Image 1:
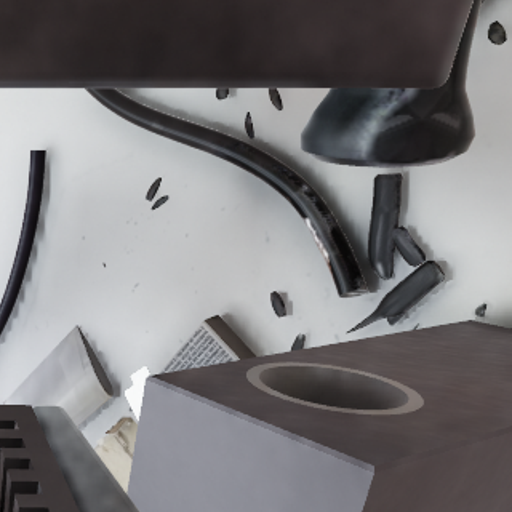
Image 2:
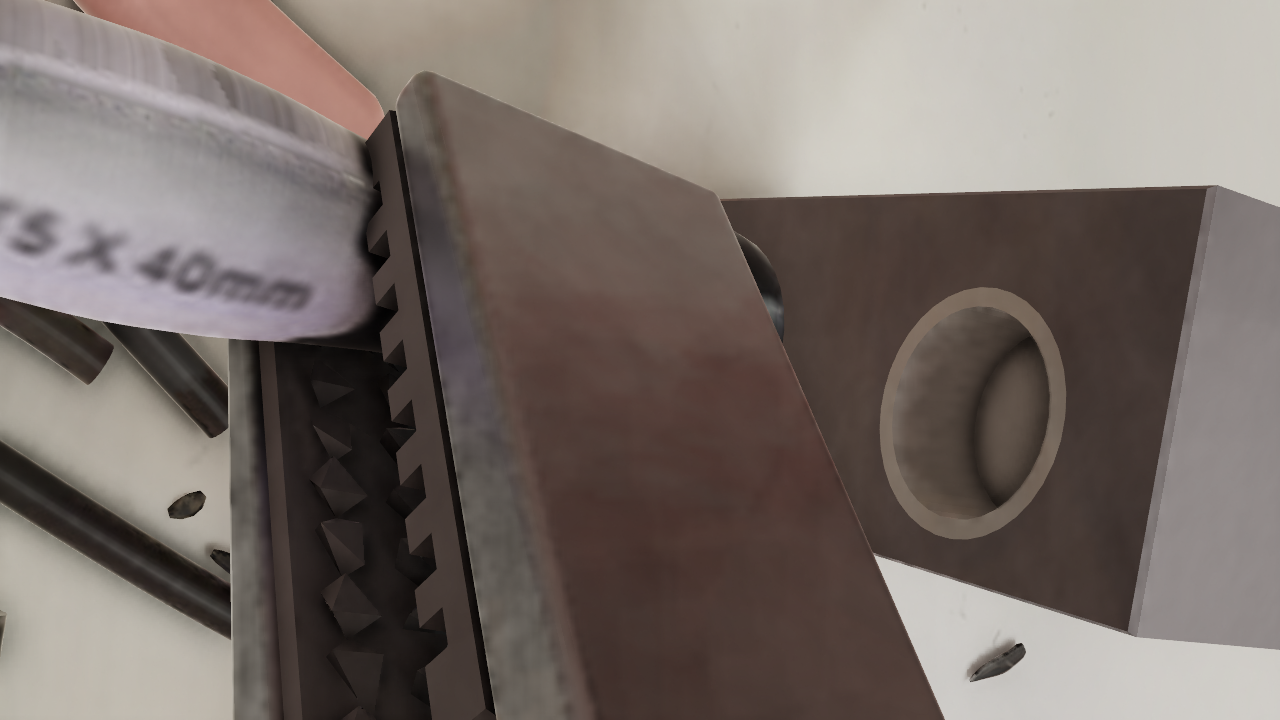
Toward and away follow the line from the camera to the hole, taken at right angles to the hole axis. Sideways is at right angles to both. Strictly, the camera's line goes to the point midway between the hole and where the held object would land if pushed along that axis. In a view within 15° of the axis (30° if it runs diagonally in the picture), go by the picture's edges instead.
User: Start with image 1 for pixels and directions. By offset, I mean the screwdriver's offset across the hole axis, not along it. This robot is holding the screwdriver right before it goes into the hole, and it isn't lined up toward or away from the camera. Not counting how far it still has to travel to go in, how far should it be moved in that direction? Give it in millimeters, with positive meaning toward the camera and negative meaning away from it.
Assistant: -4.0 mm

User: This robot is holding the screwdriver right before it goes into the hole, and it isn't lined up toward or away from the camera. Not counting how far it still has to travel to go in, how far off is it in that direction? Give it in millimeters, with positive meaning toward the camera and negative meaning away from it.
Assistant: +4.0 mm

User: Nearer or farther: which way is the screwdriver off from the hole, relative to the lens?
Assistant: Nearer

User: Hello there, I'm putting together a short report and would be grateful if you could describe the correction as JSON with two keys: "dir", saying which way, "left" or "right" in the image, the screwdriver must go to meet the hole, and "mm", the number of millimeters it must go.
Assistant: {"dir": "right", "mm": 1.6}

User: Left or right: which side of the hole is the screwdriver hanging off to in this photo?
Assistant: left

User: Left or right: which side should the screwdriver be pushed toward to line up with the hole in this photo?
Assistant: right

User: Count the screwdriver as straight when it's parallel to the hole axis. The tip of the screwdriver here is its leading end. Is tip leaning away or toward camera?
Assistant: away
